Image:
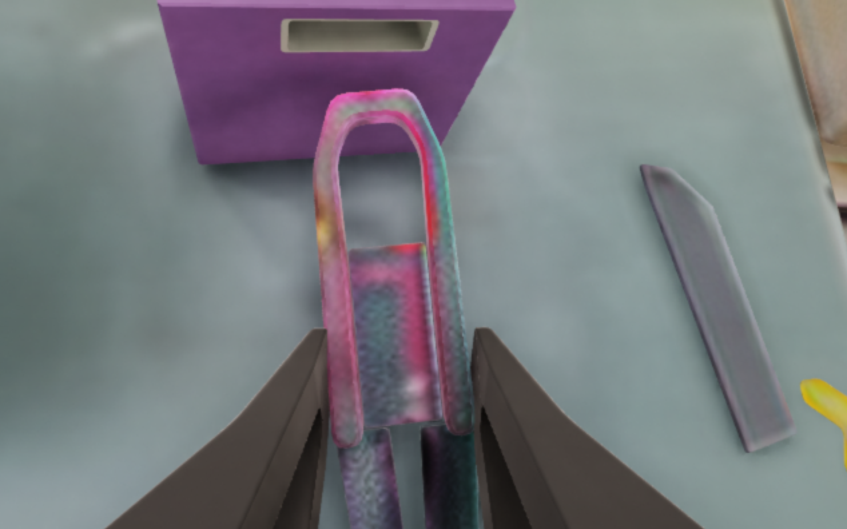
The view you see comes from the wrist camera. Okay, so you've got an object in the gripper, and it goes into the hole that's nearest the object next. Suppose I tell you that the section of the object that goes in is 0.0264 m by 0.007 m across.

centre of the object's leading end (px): [372, 95]
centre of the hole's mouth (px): [360, 36]
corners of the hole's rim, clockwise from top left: [288, 20], [433, 21], [422, 49], [287, 51]
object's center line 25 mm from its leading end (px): [384, 219]
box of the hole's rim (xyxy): [287, 20, 433, 51]
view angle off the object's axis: 72.7°
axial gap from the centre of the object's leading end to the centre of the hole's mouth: 10 mm
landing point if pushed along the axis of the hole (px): [364, 54]
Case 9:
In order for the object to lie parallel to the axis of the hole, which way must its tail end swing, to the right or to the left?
right
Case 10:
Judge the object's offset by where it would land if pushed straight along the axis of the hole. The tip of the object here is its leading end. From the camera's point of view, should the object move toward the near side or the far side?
Toward the near side.
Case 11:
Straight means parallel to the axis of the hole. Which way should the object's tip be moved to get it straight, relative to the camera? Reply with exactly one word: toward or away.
away
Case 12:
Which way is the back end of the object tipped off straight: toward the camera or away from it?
The back end is tipped away from the camera.
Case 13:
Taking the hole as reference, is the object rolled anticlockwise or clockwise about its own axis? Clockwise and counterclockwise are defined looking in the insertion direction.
anticlockwise
